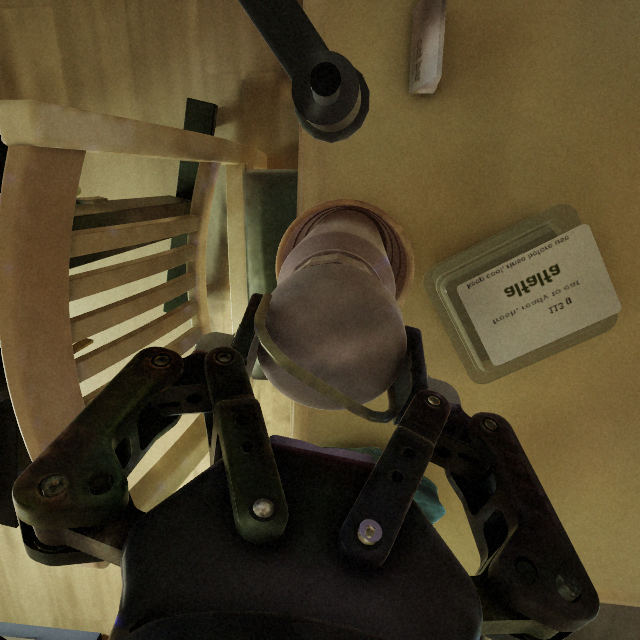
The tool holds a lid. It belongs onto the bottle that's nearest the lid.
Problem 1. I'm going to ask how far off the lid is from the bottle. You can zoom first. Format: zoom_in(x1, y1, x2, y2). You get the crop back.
zoom_in(260, 210, 480, 430)
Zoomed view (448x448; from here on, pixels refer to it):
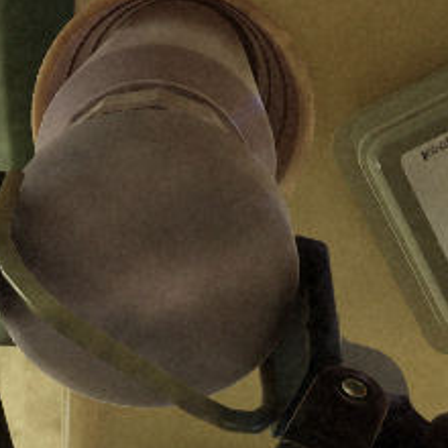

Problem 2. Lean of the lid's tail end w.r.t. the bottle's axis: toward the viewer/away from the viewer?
Away

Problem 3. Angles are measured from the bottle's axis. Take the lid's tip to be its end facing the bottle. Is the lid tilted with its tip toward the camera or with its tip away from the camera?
It's tilted 9° with its tip toward the camera.

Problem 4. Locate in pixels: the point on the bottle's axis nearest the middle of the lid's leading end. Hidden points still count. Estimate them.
[133, 254]

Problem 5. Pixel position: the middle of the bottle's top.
[144, 205]

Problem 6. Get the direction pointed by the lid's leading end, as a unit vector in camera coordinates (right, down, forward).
[0.06, -0.45, 0.89]

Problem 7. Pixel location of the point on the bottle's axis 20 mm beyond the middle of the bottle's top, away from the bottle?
[139, 230]

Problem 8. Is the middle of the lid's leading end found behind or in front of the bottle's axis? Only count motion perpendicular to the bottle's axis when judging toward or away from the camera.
In front

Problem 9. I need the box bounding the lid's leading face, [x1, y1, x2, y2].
[4, 107, 289, 360]

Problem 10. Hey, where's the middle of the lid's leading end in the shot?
[146, 243]

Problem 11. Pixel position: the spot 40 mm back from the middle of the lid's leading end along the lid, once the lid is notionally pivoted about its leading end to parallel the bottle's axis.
[131, 318]

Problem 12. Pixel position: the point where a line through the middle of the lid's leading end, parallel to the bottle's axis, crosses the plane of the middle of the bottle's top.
[155, 196]

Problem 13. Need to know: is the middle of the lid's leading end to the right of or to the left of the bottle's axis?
Right

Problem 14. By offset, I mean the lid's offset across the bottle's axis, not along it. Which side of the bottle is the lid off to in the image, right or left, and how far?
Right, 2.1 mm

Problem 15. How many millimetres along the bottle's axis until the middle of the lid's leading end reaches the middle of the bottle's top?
36.9 mm

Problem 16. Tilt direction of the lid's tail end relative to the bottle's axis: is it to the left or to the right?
Right

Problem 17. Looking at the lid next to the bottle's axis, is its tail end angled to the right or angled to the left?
Right
